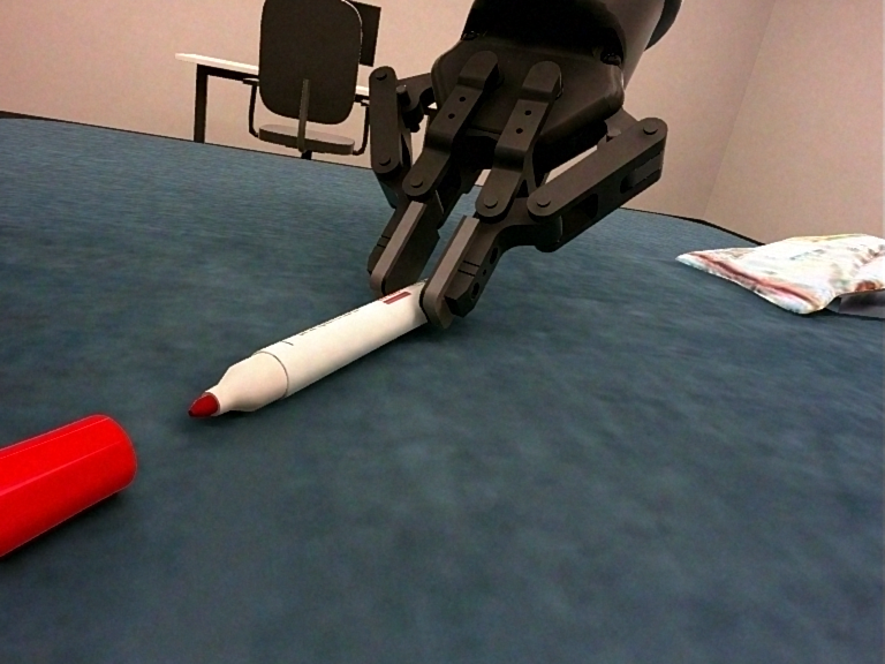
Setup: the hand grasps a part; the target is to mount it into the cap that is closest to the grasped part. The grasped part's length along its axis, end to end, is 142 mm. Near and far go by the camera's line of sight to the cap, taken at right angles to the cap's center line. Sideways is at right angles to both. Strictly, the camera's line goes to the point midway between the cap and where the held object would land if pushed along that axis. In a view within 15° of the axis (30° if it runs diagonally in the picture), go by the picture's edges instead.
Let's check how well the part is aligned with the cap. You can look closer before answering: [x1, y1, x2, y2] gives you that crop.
[0, 290, 310, 600]
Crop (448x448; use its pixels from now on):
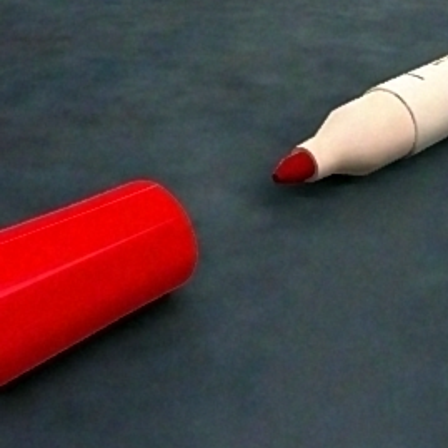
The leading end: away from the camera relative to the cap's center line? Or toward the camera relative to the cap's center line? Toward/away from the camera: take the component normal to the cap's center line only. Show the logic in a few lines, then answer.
Leading end at (275, 178), cap at (158, 232)
Gap along the axis ≈ 24.4 mm
Pushed straight in, it lands at (137, 241)
Its miss has a component of 22.7 px away from the camera
Scale that way ≈ 4.22 px/mm
Offset = 22.7 / 4.22 = 5.4 mm
Answer: Away
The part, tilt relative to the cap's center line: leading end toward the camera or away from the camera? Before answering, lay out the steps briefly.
Leading end at (275, 178)
30 mm back along its center line: (401, 117)
If it were straight, that would be at (399, 121)
The difference has a component of 3.7 px toward the camera
At about 3.86 px/mm, that's 3.7 / 3.86 = 1.0 mm
Its back end leans asin(1.0 / 30) = 2° that way, so its leading end points away from the camera
Answer: Away
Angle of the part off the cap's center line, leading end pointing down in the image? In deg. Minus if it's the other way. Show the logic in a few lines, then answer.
Leading end at (275, 178)
30 mm back along its center line: (401, 117)
If it were straight, that would be at (399, 121)
The difference has a component of 3.0 px up in the image
At about 5.29 px/mm, that's 3.0 / 5.29 = 0.6 mm
Its back end leans asin(0.6 / 30) = 1° that way, so its leading end points down in the image
Answer: 1
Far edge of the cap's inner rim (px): (132, 244)
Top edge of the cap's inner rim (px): (136, 188)
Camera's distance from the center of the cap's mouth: 14.1 cm
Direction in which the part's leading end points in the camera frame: [-0.46, 0.27, -0.85]
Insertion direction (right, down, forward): [-0.44, 0.25, -0.86]
